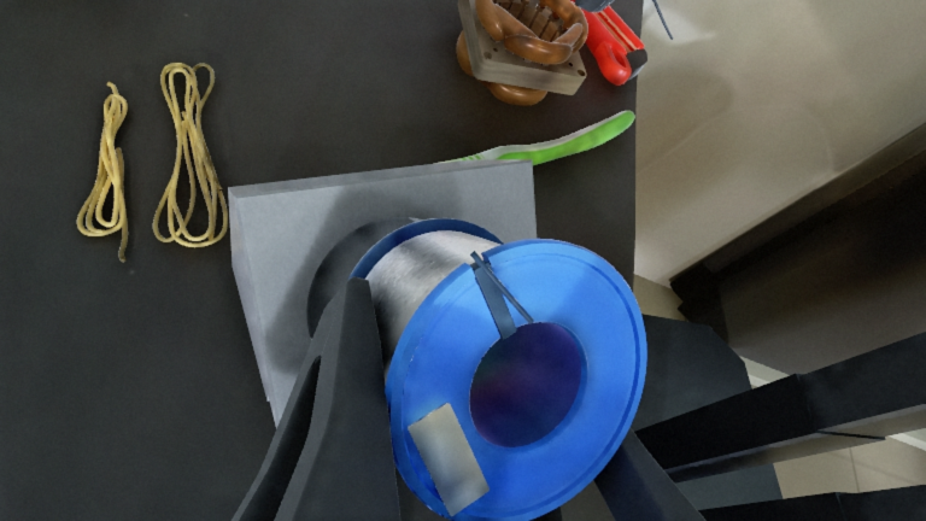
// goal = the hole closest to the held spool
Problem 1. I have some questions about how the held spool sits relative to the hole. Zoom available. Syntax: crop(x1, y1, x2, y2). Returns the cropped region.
crop(170, 111, 580, 521)
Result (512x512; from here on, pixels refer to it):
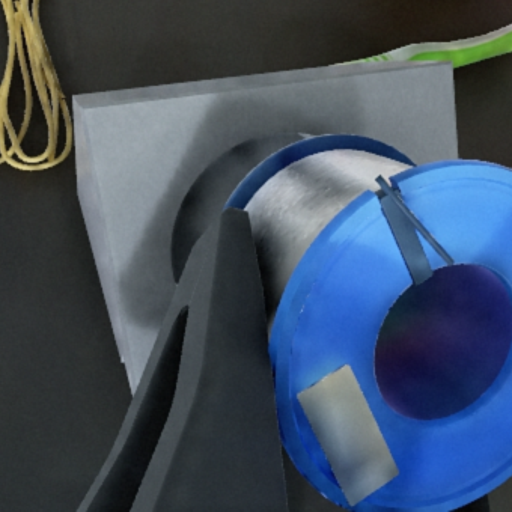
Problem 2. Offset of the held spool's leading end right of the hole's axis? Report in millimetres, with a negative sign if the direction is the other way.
1.4
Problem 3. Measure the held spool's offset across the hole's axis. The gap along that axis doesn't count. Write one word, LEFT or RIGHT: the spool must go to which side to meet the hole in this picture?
LEFT
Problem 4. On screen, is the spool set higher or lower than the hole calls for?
higher
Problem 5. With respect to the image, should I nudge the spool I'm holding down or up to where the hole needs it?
down
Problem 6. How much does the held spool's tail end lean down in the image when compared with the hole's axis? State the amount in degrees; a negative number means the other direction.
1
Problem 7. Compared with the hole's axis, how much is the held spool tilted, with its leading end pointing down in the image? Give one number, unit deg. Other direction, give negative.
-1
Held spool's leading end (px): x=333, y=259
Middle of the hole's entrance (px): x=286, y=244
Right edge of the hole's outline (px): x=385, y=232
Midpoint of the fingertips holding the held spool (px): x=352, y=258
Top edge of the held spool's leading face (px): x=333, y=133
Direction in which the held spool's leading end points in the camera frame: [-0.42, -0.18, 0.89]
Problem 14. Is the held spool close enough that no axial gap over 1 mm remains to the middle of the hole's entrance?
No
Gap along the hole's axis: 24.0 mm
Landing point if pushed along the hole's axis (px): x=292, y=230
